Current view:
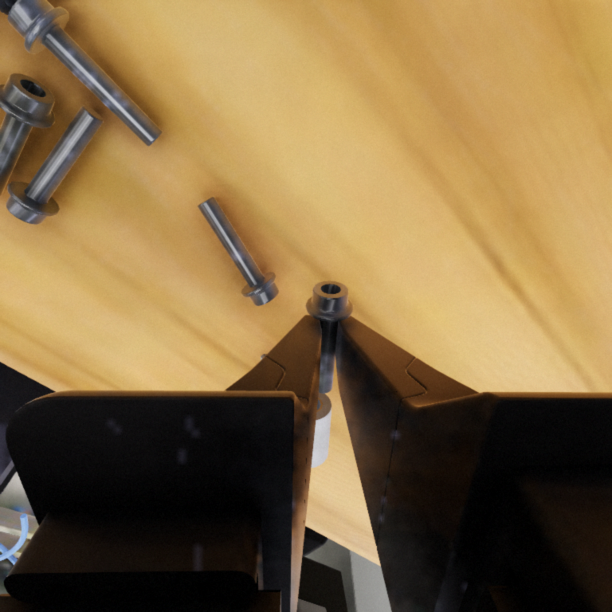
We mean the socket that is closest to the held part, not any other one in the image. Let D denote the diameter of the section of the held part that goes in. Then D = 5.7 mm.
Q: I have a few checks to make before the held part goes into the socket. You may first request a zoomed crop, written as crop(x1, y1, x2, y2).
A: crop(250, 290, 390, 430)
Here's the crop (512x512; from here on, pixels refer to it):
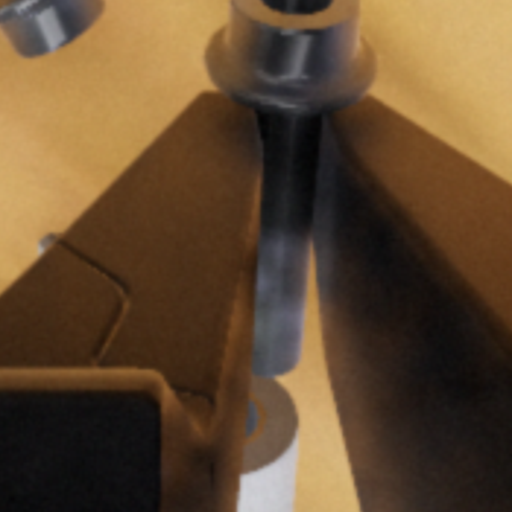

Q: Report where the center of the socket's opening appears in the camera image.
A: [221, 416]

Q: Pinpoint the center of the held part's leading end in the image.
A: [267, 355]

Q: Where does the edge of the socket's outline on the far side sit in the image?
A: [223, 388]

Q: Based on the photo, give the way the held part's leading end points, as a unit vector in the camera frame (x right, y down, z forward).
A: [-0.03, 0.84, 0.54]

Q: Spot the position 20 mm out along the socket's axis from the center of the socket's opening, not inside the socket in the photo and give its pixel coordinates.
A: [227, 250]

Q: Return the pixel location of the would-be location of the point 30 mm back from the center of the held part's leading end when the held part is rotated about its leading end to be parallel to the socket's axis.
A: [284, 67]

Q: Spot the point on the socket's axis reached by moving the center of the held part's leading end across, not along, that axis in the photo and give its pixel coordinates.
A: [224, 336]

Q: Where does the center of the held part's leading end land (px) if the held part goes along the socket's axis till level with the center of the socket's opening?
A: [263, 435]

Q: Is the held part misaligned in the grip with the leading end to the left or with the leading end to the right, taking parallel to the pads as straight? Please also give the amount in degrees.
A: 0°

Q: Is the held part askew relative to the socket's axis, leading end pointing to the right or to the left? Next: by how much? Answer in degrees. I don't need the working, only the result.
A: Left, 1°

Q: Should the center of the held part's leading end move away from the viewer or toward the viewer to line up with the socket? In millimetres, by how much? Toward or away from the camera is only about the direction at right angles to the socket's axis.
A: Away, 2.1 mm

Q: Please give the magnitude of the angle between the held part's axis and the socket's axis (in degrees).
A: 1°
